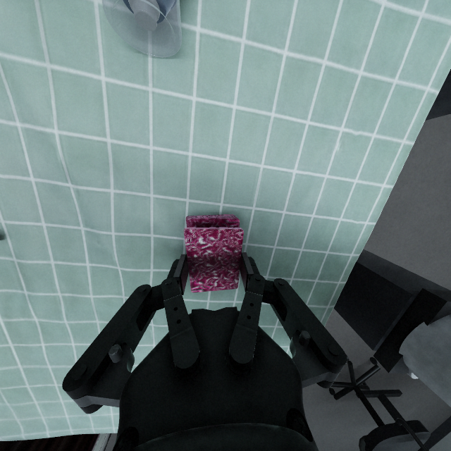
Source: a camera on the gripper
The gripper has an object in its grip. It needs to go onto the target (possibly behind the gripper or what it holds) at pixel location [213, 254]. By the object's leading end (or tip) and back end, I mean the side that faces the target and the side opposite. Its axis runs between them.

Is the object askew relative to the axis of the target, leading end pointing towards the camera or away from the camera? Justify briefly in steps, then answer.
If it were straight, the object would be seen about 32° from end-on
It's seen about 42° from end-on
Its back end leans 42 - 32 = 10° away from the camera, so its leading end points towards the camera
=> towards
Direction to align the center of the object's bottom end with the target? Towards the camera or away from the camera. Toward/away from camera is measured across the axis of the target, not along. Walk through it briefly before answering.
Leading end at (214,261), target at (213,254)
Gap along the axis ≈ 11.2 mm
Pushed straight on, it lands at (214,256)
Its miss has a component of 2.1 px away from the camera
Scale that way ≈ 0.74 px/mm
Offset = 2.1 / 0.74 = 2.8 mm
=> towards
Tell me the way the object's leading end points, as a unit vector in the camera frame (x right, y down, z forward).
[-0.07, -0.47, 0.88]
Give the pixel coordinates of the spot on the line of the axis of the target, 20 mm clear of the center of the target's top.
(214,263)
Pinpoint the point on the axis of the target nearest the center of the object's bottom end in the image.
(213,259)
